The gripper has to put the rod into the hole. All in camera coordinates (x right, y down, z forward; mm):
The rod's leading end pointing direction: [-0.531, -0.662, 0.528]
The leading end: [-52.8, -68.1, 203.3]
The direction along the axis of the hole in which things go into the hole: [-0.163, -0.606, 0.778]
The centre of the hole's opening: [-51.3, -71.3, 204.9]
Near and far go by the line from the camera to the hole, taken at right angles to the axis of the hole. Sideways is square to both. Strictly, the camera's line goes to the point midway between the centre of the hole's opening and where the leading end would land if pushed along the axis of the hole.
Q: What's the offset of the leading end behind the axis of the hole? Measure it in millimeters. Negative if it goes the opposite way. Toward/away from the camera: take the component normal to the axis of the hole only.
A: 2.0

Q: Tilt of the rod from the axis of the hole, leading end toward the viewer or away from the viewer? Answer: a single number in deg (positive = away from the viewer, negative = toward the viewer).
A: -6

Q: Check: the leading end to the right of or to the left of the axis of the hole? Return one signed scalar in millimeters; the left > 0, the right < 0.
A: 1.6

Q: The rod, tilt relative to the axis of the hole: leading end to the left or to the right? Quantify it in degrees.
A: Left, 25 degrees
